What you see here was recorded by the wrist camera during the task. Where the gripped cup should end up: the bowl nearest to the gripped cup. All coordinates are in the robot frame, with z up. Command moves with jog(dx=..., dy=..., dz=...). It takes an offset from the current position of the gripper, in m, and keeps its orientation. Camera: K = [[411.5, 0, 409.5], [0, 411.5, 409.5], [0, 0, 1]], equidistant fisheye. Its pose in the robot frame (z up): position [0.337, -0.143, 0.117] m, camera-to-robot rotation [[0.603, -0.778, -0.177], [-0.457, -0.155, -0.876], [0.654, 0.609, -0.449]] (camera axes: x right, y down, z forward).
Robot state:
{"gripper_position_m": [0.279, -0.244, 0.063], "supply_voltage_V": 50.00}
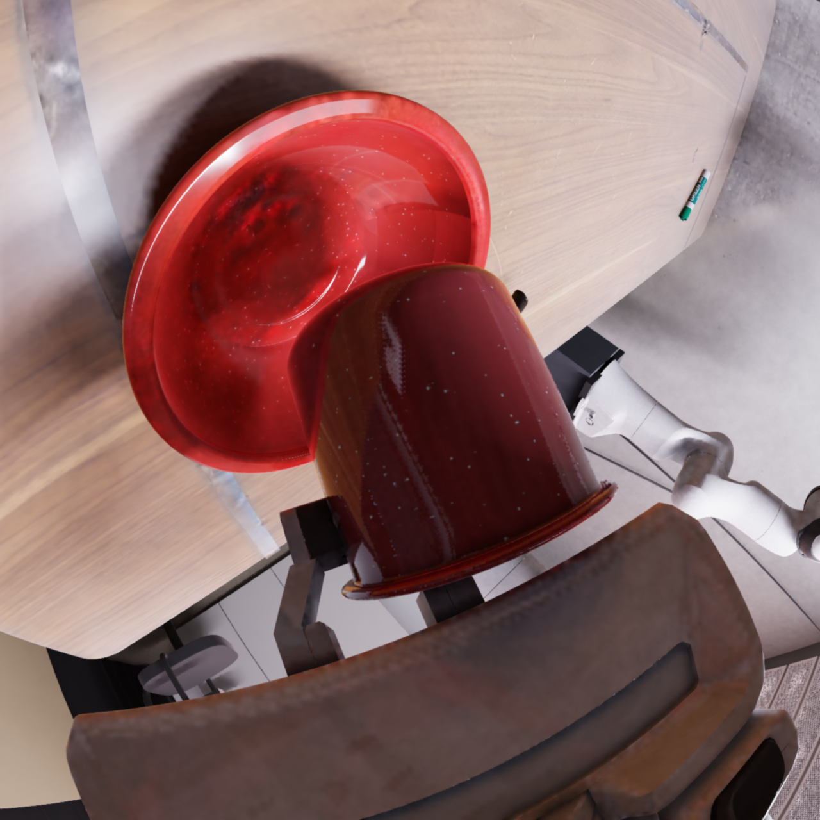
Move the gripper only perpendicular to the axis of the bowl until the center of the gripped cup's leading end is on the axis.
jog(dx=-0.008, dy=0.003, dz=0.000)

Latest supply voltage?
50.00 V

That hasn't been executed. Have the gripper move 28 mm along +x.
jog(dx=0.028, dy=0.000, dz=0.000)
